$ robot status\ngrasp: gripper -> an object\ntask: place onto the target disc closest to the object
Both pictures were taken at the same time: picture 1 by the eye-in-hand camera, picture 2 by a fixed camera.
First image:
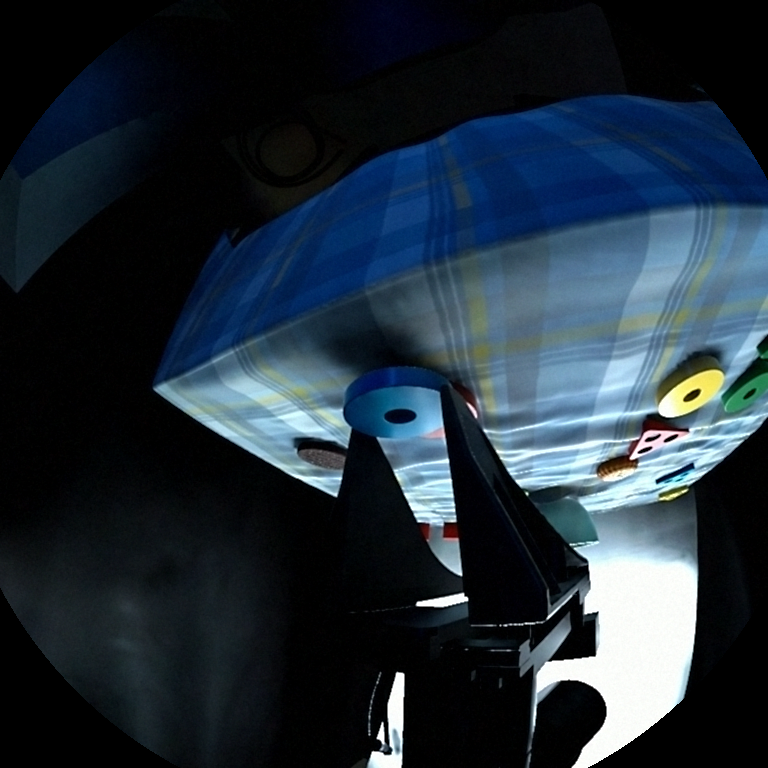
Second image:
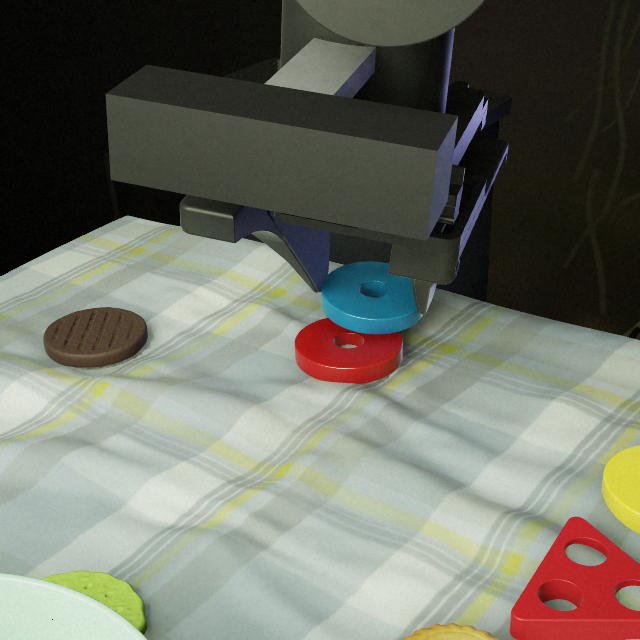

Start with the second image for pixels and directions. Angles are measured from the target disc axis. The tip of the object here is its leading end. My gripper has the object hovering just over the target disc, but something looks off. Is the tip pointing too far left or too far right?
Too far left.
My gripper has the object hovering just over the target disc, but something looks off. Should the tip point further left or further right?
Further right.
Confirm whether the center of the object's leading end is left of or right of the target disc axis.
right
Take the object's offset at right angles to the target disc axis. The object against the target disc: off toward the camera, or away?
away
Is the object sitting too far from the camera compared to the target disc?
Yes
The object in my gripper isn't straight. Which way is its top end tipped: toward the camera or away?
Toward the camera.
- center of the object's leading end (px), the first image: (398,399)
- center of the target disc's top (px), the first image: (430,418)
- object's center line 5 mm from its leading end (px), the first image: (399,409)
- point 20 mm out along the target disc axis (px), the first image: (428,457)
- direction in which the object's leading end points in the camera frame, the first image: [-0.02, -0.83, 0.55]
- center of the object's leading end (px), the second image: (372,304)
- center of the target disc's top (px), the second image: (348,340)
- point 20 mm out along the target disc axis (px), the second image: (348,297)
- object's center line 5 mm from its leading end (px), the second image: (373,294)
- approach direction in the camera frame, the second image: [0.02, 0.88, 0.47]
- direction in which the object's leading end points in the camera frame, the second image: [-0.03, 0.81, 0.58]
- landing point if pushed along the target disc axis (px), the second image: (372,312)
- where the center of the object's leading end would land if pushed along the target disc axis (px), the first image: (399,391)
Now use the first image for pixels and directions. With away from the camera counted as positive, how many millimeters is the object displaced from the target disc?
-22.2 mm
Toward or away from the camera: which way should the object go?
Away from the camera
